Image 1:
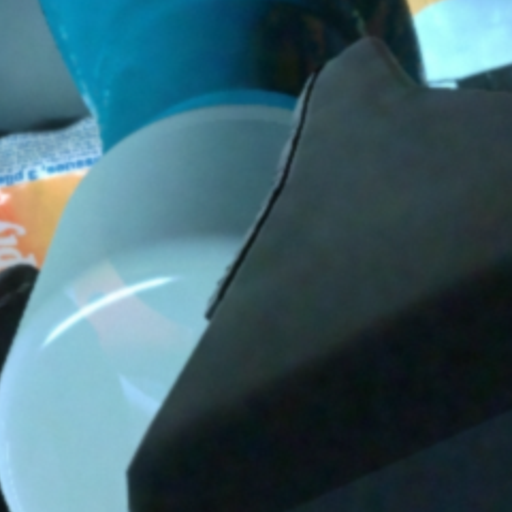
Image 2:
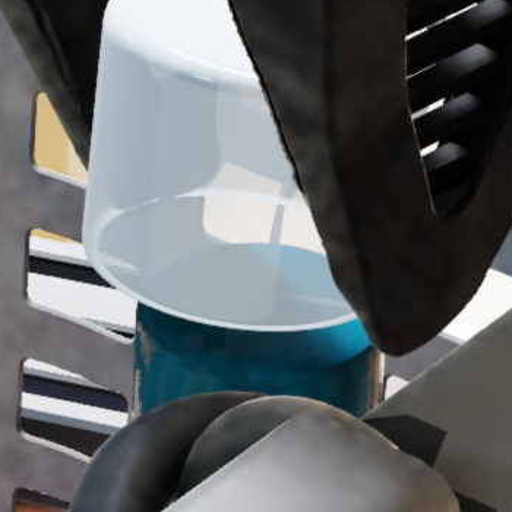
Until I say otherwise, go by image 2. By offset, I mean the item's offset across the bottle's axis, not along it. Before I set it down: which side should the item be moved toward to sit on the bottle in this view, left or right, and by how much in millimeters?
Right, 2.3 millimeters
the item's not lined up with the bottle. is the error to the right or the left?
to the left
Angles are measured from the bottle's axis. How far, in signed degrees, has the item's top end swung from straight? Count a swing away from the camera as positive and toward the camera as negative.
+5°
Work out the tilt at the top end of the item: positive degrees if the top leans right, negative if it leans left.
+5°
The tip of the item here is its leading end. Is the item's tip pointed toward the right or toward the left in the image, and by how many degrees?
Toward the left, 5°
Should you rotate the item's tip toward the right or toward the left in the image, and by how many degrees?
Toward the right, 5°
